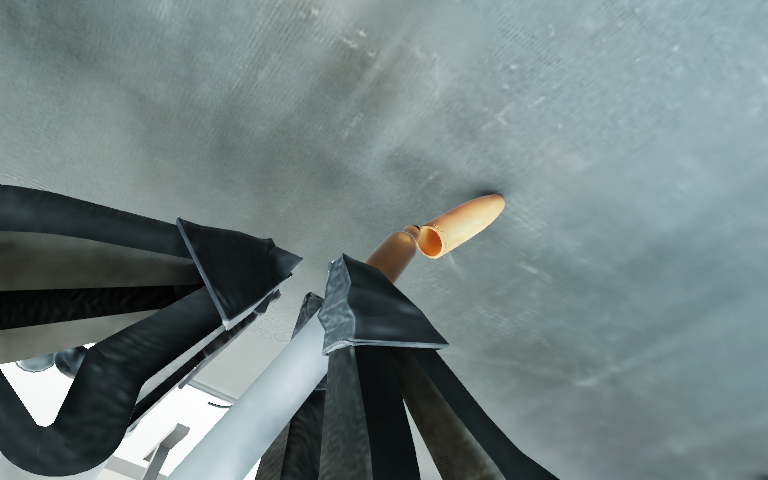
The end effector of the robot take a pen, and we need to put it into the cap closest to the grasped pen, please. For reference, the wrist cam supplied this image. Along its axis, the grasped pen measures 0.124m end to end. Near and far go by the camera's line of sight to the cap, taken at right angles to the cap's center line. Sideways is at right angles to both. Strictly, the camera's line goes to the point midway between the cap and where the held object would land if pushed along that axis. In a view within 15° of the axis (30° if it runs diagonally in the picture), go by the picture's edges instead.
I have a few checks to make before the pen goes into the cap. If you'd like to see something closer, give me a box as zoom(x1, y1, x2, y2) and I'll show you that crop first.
zoom(360, 140, 490, 270)
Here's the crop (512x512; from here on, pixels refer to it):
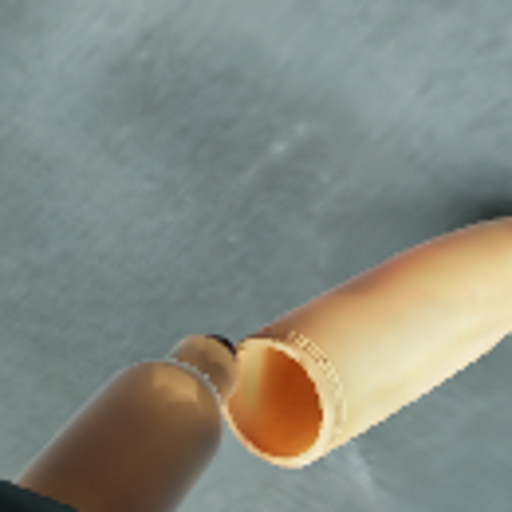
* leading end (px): [226, 343]
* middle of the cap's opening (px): [272, 402]
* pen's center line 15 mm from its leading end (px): [157, 425]
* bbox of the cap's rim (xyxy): [223, 345, 322, 459]
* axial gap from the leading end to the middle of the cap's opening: 8 mm
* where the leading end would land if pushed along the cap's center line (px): [278, 315]
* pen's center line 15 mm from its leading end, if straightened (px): [117, 401]

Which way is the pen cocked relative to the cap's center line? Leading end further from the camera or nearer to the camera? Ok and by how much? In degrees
8 degrees further

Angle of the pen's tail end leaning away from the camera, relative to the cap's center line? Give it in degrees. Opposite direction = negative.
-8

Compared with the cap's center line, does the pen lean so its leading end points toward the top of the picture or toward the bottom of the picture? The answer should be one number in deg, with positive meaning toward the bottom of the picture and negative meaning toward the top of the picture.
-13

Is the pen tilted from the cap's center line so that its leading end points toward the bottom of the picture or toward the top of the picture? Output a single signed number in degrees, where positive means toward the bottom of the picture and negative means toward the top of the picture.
-13

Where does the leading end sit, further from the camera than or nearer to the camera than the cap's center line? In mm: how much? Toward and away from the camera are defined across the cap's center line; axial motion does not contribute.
6 mm nearer

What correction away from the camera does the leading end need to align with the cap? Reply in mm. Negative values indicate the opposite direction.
+6
